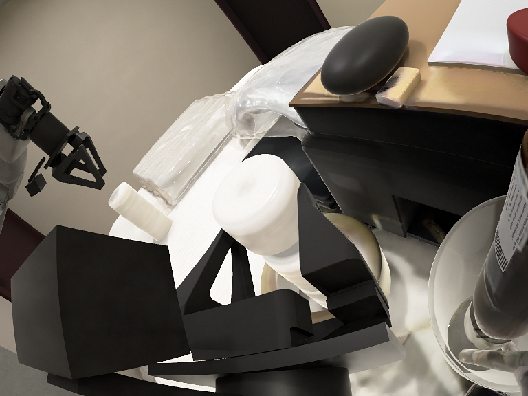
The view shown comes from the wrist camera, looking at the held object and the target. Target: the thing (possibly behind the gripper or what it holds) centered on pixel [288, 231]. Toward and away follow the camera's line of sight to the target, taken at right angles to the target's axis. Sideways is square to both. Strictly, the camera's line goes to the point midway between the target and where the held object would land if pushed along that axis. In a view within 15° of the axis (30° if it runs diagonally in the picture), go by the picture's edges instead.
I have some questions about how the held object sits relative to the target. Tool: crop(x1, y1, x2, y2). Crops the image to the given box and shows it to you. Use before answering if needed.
crop(220, 160, 350, 290)
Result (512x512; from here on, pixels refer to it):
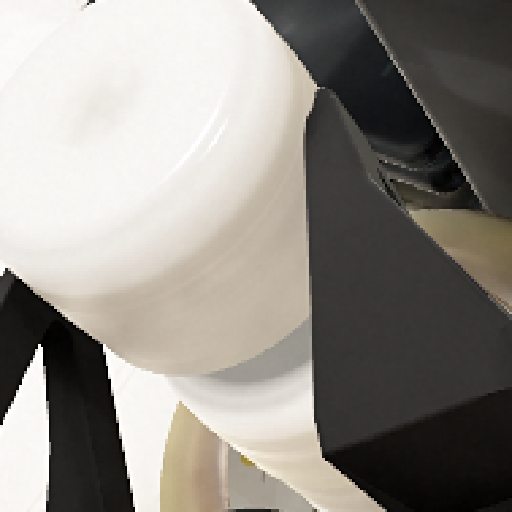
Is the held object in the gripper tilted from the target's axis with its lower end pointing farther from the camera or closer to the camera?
farther
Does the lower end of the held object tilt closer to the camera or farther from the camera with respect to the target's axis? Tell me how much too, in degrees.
farther, 3°
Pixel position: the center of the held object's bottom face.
(218, 227)
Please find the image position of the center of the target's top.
(268, 280)
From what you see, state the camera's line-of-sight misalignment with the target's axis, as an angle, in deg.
44°
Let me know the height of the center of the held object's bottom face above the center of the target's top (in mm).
18 mm
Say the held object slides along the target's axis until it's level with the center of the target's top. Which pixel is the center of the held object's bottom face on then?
(269, 281)
